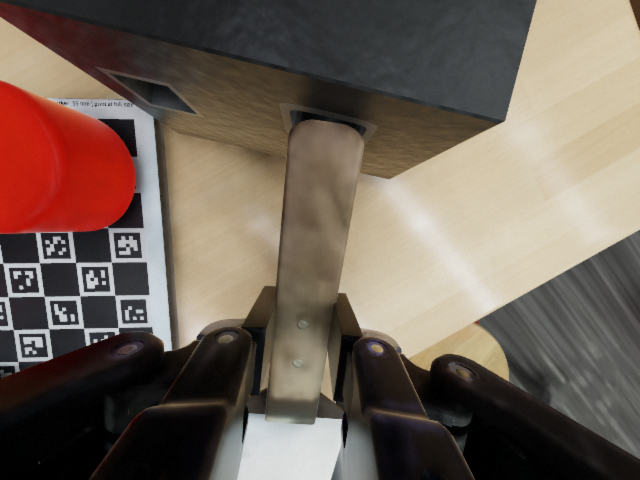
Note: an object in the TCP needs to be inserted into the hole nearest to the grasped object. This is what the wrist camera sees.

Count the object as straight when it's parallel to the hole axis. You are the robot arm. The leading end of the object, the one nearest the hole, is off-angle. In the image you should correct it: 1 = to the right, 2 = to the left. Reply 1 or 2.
1
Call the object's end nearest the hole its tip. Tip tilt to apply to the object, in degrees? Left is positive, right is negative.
-4°
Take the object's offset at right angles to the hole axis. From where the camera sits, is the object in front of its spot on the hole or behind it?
in front
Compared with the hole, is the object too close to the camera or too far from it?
Too close
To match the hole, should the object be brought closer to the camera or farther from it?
Farther
